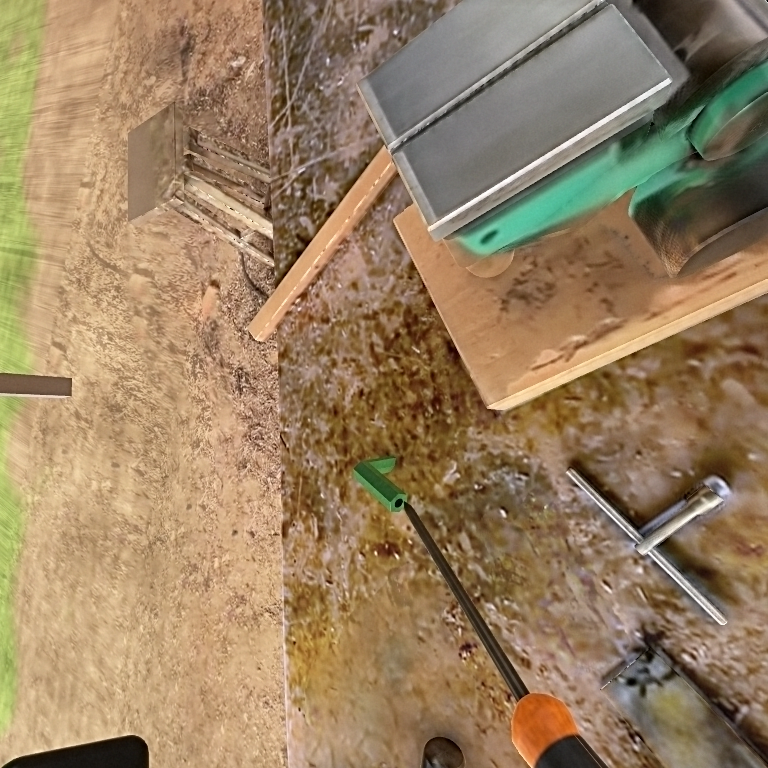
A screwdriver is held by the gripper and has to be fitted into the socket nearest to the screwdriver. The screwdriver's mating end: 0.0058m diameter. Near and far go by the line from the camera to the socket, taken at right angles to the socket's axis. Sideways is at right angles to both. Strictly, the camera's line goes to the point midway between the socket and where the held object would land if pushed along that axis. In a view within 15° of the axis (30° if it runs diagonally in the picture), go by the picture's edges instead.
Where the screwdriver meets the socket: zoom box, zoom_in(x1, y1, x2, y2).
zoom_in(350, 460, 450, 560)
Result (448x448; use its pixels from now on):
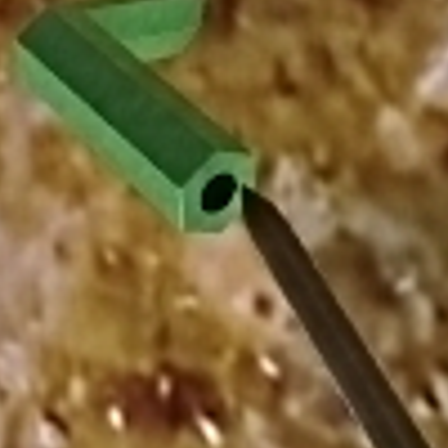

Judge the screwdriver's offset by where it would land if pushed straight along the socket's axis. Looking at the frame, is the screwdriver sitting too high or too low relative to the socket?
Too high

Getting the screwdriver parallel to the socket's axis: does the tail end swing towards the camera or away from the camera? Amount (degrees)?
away, 11°

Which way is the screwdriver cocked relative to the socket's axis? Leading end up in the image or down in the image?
up

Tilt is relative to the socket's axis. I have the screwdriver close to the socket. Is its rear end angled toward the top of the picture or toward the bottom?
Bottom
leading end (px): (242, 187)
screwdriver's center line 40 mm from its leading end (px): (359, 379)
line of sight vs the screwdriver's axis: 41°
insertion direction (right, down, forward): [-0.55, -0.30, 0.78]
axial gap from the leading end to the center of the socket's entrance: 3.6 mm
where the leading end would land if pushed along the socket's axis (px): (227, 174)
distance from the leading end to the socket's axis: 3.0 mm
